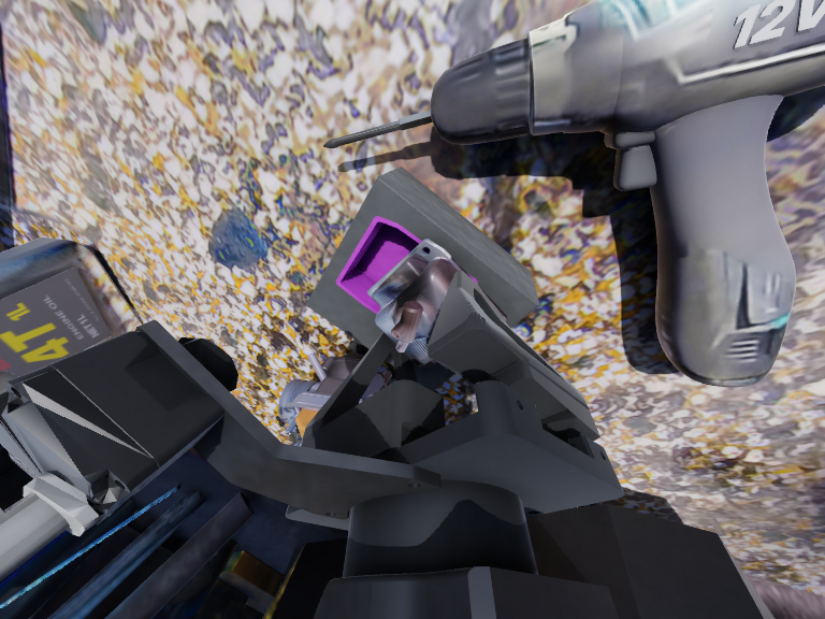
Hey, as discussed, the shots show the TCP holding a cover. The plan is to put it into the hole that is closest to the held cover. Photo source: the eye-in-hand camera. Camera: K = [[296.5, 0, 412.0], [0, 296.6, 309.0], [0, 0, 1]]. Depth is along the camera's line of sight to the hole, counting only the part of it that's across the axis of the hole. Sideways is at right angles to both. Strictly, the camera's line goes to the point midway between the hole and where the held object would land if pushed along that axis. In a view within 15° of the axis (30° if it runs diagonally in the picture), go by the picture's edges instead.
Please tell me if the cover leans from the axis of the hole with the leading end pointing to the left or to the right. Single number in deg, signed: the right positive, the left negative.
+4
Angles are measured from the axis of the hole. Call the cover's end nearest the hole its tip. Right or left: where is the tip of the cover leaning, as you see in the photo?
right
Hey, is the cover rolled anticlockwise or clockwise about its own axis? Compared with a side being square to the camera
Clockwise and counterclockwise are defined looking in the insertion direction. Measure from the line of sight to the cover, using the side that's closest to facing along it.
Clockwise
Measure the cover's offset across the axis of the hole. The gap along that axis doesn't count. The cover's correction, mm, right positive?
-23.9 mm
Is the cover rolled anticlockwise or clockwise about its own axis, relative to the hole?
Clockwise
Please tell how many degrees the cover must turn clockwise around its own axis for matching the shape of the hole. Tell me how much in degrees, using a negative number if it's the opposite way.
-10
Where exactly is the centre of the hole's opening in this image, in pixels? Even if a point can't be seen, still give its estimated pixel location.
[403, 284]
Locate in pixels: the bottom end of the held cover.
[435, 303]
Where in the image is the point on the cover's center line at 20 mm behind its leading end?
[427, 319]
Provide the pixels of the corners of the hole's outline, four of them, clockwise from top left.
[383, 212], [475, 284], [418, 341], [338, 284]
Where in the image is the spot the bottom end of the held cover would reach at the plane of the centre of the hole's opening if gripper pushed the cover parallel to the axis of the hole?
[438, 296]
